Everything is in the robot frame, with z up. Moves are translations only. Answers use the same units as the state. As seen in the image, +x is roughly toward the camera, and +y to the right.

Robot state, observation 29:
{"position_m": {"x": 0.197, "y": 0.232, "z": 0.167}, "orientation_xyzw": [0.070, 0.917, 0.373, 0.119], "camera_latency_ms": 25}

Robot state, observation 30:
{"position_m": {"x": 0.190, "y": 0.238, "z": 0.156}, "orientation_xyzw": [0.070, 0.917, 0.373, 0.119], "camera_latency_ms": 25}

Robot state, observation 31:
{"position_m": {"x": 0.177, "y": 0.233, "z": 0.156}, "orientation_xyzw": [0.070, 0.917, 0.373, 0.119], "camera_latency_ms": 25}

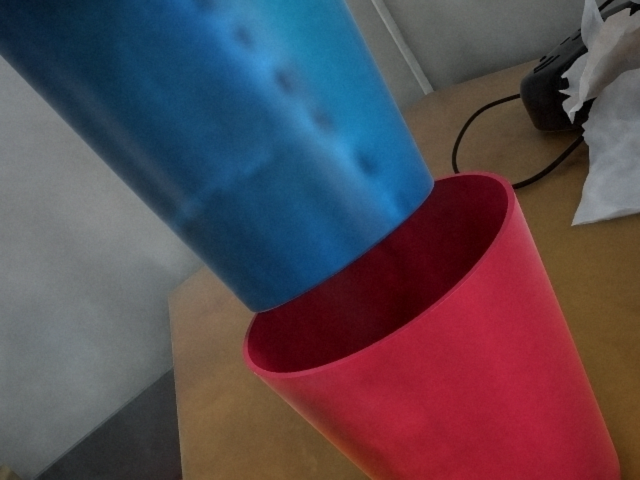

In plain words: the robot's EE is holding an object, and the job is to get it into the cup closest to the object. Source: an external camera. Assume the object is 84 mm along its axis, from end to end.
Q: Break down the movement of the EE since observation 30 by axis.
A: {"x": -0.013, "y": -0.005, "z": 0.000}

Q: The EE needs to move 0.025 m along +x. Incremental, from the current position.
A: {"x": 0.025, "y": 0.000, "z": 0.000}

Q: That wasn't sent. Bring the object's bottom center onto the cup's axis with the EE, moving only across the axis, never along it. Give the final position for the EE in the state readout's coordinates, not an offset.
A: {"x": 0.182, "y": 0.236, "z": 0.156}
